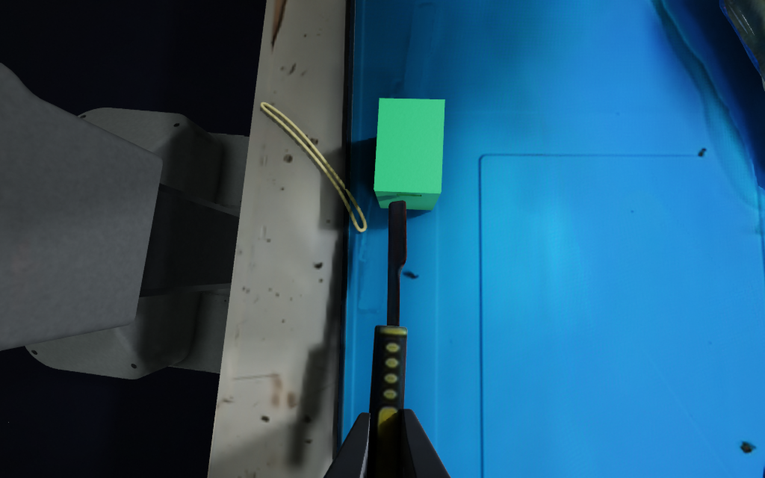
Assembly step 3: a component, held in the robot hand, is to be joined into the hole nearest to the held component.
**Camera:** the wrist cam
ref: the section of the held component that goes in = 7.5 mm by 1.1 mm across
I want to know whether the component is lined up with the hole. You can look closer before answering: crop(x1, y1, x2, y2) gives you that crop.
crop(330, 180, 460, 310)
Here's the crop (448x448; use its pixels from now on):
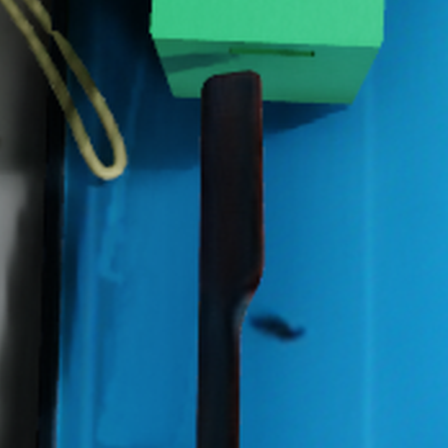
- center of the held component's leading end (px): (233, 70)
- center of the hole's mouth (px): (271, 51)
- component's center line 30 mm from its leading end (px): (219, 354)
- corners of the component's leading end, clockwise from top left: (205, 67), (262, 70), (262, 73), (205, 70)
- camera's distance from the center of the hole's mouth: 12.0 cm
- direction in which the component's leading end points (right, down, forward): [0.06, -0.97, 0.22]
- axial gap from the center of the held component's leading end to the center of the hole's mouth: 2.3 mm
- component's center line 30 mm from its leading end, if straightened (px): (218, 355)
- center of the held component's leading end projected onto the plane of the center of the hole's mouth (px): (234, 49)
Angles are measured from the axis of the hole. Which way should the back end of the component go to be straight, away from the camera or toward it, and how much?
Away from the camera, 7 degrees.
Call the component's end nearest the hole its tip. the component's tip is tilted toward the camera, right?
no
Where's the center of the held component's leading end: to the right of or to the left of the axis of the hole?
left
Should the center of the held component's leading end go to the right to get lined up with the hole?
yes
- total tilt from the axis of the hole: 7°
